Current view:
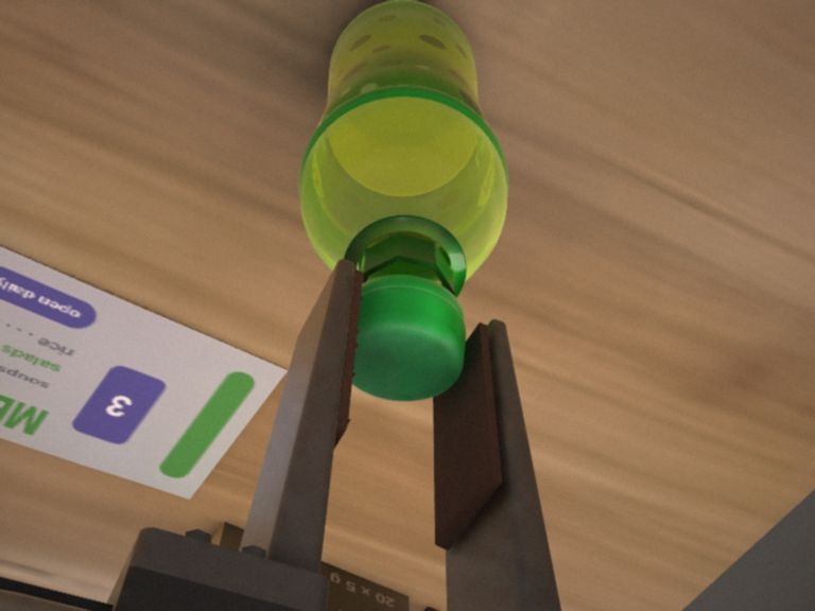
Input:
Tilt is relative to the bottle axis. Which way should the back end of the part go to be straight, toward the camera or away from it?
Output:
Toward the camera, by 14°.
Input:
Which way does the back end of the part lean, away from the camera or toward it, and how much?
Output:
Away from the camera, 14 degrees.
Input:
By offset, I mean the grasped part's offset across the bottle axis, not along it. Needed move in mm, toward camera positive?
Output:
2 mm
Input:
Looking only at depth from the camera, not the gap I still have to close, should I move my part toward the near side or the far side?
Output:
Toward the near side.
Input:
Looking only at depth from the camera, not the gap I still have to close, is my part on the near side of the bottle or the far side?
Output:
It's on the far side.
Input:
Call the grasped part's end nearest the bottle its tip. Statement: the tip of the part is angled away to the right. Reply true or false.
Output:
true
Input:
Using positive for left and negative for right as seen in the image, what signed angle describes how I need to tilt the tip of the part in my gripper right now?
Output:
4°
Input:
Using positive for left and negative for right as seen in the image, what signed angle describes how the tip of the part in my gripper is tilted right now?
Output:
-4°
